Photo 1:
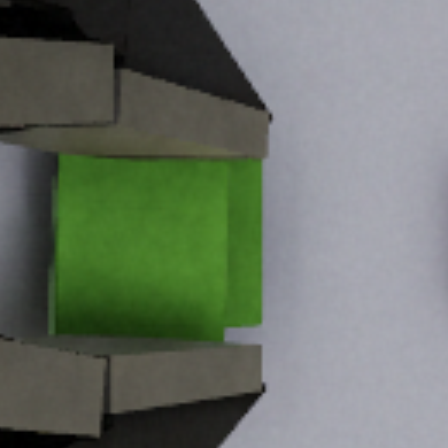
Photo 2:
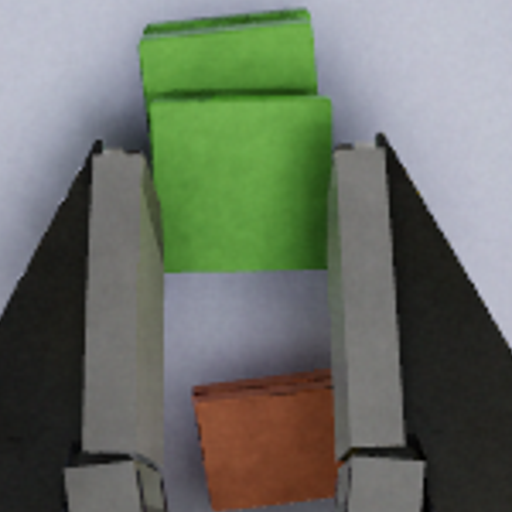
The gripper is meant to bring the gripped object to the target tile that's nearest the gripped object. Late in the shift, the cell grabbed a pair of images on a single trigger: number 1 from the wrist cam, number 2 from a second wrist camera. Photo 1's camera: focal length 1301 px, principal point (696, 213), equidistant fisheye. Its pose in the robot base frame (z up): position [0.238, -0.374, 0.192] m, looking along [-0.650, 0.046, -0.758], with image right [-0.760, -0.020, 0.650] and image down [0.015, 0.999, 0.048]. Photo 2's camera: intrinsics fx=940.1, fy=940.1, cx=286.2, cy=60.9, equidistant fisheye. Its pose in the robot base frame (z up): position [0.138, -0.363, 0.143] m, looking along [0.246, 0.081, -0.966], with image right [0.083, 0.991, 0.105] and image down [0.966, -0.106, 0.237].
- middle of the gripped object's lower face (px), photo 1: (136, 248)
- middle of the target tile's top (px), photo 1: (182, 242)
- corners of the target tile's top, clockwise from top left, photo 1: (96, 151), (264, 152), (264, 326), (98, 336)
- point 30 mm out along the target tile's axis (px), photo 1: (255, 258)
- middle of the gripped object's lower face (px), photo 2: (243, 182)
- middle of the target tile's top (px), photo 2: (233, 116)
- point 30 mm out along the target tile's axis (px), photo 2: (246, 190)
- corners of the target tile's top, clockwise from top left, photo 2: (135, 40), (313, 21), (326, 186), (157, 205)
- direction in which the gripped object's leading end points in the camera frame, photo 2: [-0.03, -0.16, 0.99]
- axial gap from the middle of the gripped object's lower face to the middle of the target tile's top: 5.5 mm
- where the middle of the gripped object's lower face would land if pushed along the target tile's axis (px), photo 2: (241, 169)
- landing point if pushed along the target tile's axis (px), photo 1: (126, 245)
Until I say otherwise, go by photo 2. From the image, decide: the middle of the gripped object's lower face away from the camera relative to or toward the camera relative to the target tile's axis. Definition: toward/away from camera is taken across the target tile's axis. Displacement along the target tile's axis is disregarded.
away
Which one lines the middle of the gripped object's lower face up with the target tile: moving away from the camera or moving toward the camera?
toward
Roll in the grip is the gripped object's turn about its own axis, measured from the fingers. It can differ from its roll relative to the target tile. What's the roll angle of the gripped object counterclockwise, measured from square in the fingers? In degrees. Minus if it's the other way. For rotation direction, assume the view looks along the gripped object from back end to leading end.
0
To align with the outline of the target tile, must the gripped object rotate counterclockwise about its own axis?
yes
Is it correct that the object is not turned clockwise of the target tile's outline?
No
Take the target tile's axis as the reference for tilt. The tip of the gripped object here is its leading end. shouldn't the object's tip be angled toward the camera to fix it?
yes
